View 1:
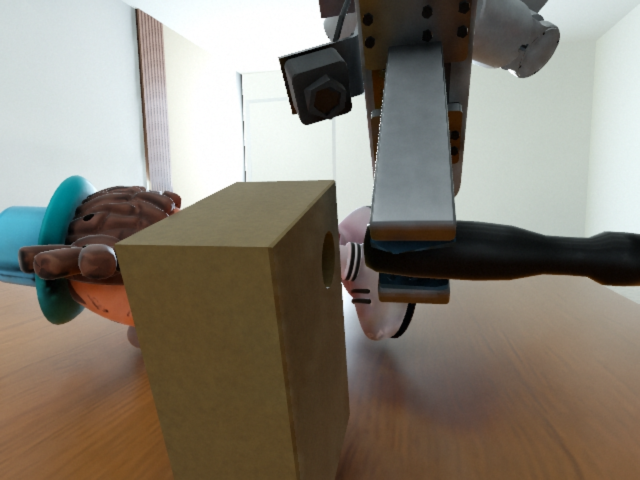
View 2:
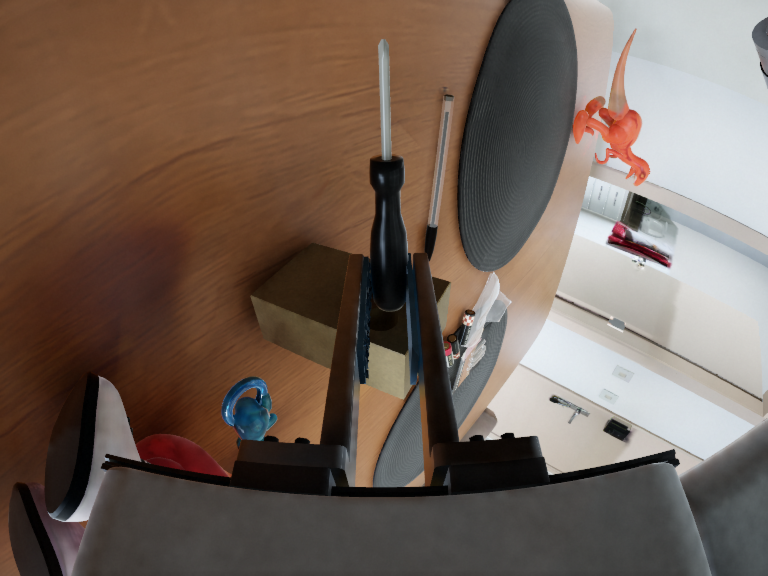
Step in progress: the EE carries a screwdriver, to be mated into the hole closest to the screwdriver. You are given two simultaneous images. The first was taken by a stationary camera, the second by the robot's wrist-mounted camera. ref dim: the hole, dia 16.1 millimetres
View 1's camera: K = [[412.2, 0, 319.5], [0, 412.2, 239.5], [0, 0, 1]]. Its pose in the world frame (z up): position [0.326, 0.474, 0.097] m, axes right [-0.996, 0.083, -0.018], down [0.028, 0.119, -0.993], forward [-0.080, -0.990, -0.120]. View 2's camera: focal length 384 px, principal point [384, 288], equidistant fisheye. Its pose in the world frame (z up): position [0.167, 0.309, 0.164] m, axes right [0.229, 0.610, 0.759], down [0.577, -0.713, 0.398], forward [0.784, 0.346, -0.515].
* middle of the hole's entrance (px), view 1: [328, 259]
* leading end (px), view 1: [363, 244]
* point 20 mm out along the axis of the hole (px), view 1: [400, 261]
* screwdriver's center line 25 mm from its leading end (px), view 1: [460, 249]
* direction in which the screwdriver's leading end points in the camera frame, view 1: [-0.96, -0.05, 0.27]
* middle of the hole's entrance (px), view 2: [381, 318]
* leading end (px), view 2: [390, 305]
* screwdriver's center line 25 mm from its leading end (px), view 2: [389, 256]
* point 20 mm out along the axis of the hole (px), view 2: [380, 284]
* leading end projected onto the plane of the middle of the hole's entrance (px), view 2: [390, 321]
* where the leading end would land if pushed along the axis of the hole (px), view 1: [327, 244]

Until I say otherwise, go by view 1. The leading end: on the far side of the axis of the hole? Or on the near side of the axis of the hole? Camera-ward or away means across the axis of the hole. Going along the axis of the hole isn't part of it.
near side

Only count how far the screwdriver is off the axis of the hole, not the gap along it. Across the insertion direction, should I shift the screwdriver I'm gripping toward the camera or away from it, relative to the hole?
I should shift it away from the camera.

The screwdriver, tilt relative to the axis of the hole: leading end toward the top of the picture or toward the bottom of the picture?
up

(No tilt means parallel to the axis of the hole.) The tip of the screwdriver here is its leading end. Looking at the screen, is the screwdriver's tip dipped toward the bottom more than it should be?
No

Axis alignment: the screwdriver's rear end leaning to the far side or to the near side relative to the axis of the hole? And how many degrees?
1° to the near side
